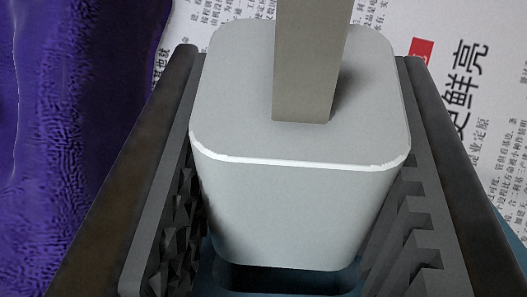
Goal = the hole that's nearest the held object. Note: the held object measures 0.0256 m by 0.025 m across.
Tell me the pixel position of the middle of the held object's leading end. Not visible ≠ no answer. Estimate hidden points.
(285,201)

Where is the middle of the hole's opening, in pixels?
(285,239)

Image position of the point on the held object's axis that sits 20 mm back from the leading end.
(294,131)

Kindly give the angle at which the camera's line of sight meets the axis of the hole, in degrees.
49

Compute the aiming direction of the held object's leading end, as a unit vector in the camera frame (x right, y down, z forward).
[-0.01, 0.61, 0.79]

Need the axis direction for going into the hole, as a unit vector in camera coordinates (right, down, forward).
[0.02, 0.88, 0.47]

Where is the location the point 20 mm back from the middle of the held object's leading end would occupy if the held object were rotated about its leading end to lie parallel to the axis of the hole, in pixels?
(287,99)

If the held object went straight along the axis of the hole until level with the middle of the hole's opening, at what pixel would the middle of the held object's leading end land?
(285,238)

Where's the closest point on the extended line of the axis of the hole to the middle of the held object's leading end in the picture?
(286,201)

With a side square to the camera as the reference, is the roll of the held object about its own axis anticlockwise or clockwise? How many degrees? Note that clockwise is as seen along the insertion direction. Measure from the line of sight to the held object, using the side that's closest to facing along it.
4° anticlockwise

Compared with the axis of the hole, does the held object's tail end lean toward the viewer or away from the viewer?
toward

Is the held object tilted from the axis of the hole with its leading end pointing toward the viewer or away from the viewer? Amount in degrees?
24° away

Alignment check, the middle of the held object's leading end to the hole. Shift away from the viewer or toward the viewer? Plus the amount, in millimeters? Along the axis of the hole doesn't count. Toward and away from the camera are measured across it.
0.1 mm toward

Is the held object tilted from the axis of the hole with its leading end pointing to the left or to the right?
left
